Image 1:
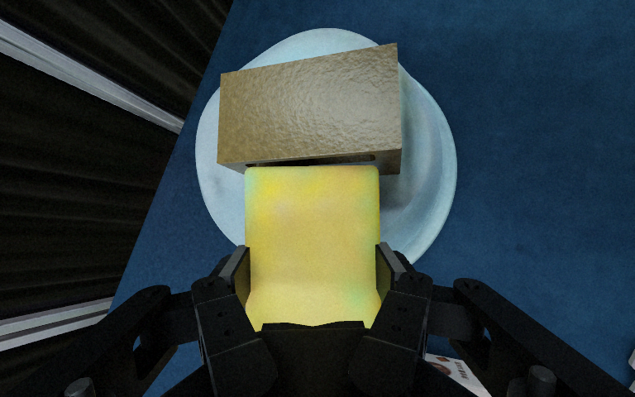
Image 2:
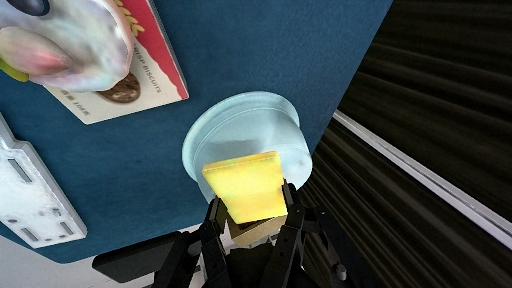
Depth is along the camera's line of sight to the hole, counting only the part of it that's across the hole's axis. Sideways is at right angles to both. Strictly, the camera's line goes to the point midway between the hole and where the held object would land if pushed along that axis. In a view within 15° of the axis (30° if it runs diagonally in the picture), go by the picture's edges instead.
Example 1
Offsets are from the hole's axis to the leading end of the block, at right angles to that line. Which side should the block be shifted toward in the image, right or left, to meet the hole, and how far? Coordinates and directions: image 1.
Left, 2.1 mm

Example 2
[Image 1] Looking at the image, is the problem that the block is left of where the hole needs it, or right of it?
It's right of it.

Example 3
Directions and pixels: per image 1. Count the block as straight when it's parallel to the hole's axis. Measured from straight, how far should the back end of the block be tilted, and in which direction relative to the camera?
8°, toward the camera

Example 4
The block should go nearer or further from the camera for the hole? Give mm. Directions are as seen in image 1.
Further, 3.4 mm.
